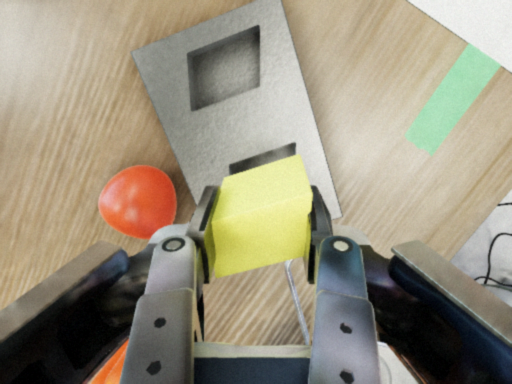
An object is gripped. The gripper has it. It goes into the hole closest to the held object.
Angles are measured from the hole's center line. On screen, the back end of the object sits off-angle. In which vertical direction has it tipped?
Down
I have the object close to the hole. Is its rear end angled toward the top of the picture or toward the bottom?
Bottom
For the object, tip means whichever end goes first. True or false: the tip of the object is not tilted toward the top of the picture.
False
